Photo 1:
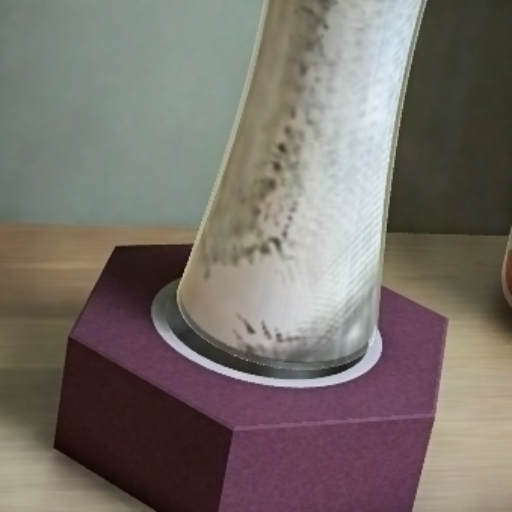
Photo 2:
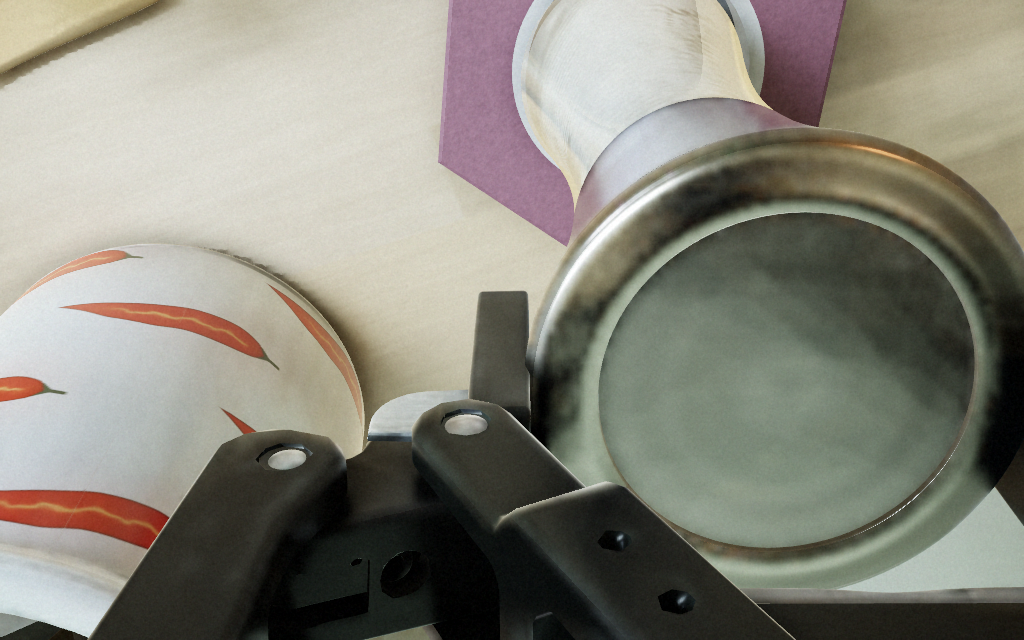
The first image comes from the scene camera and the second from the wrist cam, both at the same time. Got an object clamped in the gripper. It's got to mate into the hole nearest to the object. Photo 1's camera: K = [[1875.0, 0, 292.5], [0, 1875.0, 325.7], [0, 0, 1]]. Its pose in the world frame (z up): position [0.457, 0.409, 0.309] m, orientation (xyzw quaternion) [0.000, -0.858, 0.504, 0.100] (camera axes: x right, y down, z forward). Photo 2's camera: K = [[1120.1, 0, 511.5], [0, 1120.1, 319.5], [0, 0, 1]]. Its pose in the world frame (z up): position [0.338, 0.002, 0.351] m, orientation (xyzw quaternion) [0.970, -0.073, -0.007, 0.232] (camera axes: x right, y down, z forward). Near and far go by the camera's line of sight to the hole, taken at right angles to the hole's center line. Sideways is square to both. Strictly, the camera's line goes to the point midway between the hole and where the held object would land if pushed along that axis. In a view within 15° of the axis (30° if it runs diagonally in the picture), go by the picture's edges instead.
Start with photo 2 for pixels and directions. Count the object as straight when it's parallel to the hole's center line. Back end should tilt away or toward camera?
away
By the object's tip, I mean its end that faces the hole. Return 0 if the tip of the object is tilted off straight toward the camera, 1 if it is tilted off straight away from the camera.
1
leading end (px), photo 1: (276, 313)
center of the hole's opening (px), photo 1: (267, 325)
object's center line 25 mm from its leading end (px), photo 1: (292, 242)
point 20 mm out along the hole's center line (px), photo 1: (278, 267)
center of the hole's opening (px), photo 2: (638, 72)
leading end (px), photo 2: (631, 80)
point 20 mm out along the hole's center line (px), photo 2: (647, 92)
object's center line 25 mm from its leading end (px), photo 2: (641, 100)
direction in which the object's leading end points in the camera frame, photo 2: [0.00, -0.40, 0.92]
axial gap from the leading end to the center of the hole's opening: 4 mm
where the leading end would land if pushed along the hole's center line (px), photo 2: (630, 76)
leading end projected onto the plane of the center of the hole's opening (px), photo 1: (274, 324)
